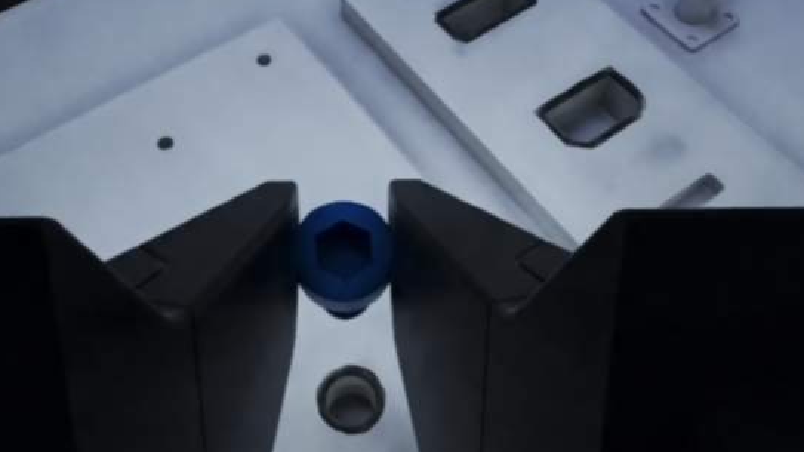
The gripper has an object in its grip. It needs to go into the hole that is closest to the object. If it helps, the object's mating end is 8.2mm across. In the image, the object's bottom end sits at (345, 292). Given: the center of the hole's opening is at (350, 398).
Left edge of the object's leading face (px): (317, 293)
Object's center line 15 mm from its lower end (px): (344, 271)
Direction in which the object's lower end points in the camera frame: [0.00, 0.30, 0.95]
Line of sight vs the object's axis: 10.8°
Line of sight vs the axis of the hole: 19.0°
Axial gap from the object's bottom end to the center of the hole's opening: 30.2 mm
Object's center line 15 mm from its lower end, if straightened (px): (342, 245)
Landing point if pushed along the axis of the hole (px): (348, 365)

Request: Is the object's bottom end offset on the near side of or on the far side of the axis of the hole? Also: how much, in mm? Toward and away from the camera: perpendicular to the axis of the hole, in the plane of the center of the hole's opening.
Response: 6.3 mm to the far side

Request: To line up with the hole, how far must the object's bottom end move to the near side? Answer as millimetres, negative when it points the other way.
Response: 6.3

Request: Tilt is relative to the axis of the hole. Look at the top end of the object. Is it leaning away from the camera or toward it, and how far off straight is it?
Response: Toward the camera, 15.0 degrees

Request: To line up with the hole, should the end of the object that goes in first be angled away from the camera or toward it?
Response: toward
